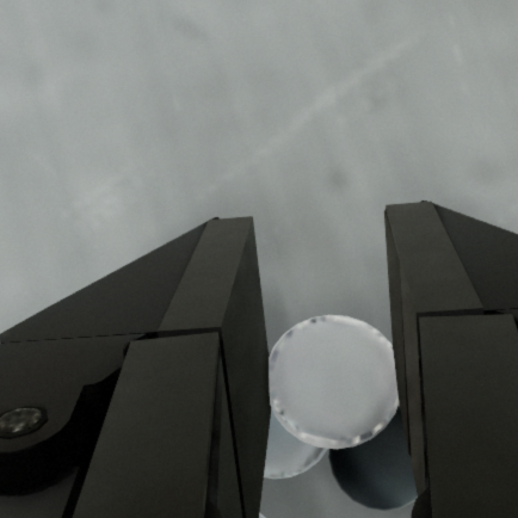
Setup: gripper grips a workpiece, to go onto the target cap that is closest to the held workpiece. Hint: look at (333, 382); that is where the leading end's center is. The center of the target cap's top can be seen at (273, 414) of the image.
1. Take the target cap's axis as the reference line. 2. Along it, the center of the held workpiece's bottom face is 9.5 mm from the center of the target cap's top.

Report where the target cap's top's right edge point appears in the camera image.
(336, 415)
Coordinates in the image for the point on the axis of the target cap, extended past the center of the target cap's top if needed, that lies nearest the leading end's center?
(264, 419)
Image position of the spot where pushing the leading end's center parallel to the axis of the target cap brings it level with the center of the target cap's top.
(337, 379)
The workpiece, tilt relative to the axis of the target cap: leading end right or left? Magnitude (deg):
left, 3°
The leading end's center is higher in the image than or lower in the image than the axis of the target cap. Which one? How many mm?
higher, 5.3 mm
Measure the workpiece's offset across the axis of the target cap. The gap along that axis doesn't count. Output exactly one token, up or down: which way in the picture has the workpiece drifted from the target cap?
up
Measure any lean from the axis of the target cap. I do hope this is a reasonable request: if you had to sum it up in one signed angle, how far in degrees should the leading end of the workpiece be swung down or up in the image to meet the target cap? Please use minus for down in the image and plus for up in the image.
+23°
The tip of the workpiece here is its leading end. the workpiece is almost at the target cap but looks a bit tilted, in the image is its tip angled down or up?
its tip is angled down.
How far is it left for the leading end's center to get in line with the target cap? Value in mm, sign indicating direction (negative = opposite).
9.9
